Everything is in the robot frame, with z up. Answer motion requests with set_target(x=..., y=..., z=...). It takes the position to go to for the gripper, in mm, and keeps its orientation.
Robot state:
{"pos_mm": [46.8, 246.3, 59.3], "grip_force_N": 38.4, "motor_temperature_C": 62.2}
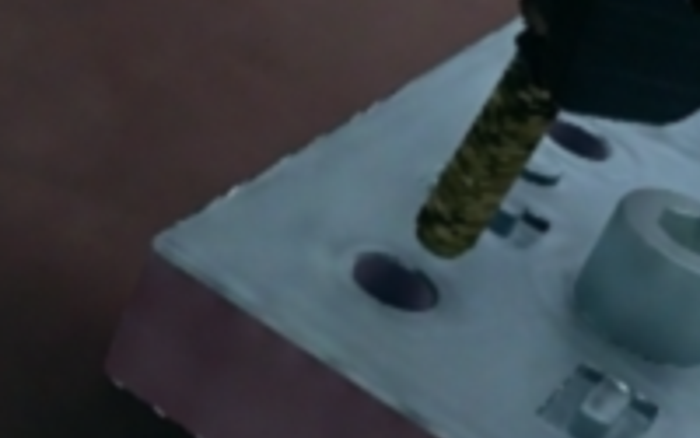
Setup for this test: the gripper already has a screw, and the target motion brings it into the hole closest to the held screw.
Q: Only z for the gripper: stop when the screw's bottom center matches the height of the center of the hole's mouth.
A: set_target(x=46.8, y=246.3, z=56.0)

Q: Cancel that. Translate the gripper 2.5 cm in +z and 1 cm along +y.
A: set_target(x=46.8, y=256.3, z=84.3)
